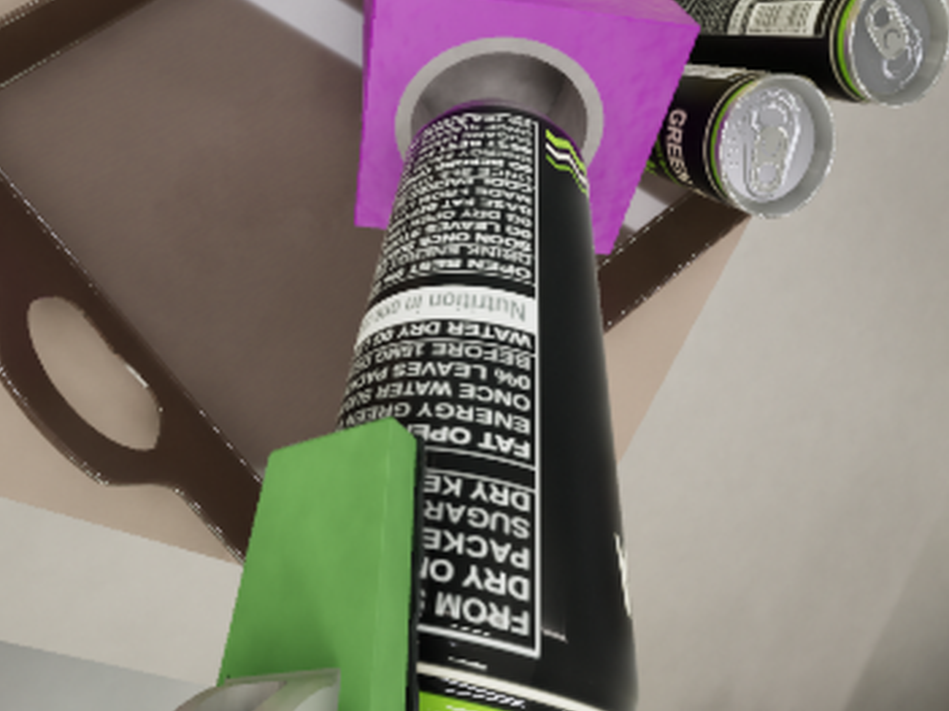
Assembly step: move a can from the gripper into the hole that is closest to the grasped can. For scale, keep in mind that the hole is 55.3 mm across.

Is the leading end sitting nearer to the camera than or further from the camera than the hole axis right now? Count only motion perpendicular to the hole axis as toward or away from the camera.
Further

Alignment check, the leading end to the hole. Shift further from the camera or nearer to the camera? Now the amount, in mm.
3 mm nearer

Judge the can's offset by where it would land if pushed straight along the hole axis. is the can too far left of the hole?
yes

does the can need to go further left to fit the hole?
no

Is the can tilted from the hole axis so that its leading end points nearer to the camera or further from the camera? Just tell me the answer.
Nearer

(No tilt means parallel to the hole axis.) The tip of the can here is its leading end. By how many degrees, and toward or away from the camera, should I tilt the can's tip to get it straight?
7 degrees, away from the camera.
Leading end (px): (495, 151)
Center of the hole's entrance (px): (498, 131)
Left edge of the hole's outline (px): (411, 142)
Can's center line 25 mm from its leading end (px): (490, 216)
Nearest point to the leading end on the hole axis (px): (500, 142)
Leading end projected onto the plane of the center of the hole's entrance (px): (494, 140)
